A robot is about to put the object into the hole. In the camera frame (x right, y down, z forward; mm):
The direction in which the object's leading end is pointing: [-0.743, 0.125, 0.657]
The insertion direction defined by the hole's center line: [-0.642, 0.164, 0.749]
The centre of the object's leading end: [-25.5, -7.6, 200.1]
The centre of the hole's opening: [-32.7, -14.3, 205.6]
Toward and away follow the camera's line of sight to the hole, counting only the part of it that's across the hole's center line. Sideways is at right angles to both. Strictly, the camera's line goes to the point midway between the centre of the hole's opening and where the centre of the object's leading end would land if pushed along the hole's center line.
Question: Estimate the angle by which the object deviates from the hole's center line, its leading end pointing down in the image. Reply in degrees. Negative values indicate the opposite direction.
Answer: -5
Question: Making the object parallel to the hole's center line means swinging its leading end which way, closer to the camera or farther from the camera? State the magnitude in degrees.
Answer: 7 degrees farther
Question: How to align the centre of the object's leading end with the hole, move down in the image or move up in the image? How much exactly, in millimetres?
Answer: 8.3 mm up
